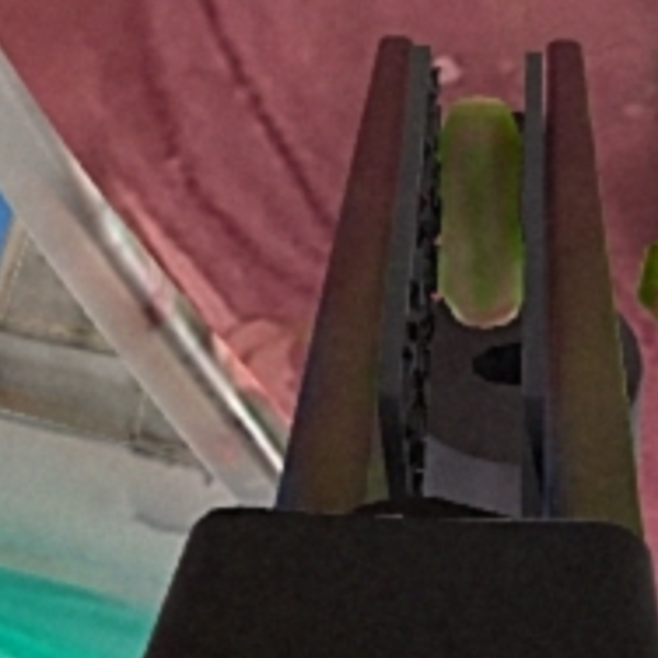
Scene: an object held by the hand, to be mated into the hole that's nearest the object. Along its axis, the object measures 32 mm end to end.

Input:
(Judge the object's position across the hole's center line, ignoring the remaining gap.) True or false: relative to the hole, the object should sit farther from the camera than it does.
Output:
True

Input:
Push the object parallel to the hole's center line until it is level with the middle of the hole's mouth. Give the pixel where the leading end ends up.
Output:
(495, 409)

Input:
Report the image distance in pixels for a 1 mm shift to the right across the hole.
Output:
6.8

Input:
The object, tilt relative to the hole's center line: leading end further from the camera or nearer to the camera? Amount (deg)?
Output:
13° nearer

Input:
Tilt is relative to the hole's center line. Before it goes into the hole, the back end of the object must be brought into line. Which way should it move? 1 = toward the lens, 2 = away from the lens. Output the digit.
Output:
1

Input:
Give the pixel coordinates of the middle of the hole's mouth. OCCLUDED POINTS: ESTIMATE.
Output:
(519, 363)

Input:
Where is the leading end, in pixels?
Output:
(486, 313)

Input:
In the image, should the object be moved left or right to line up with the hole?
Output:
Right
